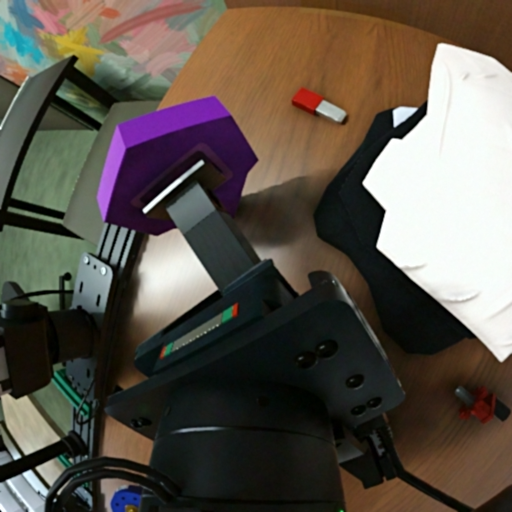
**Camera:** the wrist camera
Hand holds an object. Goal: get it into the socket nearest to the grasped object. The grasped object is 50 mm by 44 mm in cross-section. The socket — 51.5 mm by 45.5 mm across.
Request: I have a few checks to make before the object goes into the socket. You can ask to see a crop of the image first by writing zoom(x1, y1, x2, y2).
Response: zoom(110, 90, 300, 280)
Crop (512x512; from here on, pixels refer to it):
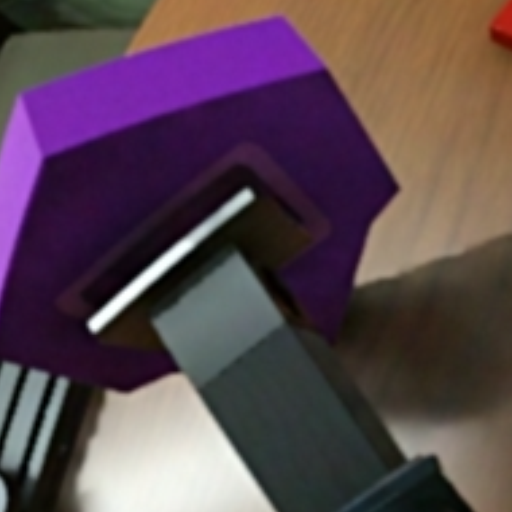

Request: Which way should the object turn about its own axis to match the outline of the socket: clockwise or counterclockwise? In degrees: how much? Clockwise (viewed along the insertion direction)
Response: counterclockwise, 1°

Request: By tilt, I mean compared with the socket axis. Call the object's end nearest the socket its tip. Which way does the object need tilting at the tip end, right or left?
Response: Right

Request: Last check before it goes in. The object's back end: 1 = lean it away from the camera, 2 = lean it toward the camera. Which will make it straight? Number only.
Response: 2

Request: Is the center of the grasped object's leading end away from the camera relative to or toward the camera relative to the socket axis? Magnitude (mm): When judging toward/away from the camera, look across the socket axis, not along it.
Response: toward, 4 mm

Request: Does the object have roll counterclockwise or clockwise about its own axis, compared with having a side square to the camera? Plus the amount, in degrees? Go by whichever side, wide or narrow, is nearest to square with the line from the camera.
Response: counterclockwise, 14°

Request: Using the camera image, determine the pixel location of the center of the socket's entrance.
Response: (202, 261)

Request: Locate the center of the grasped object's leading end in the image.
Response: (201, 268)

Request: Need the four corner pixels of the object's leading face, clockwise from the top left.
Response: (81, 322), (250, 178), (305, 227), (166, 338)

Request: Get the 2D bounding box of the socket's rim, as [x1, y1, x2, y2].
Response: [74, 158, 316, 341]

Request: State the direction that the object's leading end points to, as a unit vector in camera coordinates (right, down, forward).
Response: [-0.57, -0.82, 0.03]

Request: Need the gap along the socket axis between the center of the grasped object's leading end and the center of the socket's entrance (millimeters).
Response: 4 mm

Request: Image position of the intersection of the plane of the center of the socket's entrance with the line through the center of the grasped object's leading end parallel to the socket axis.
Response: (194, 256)
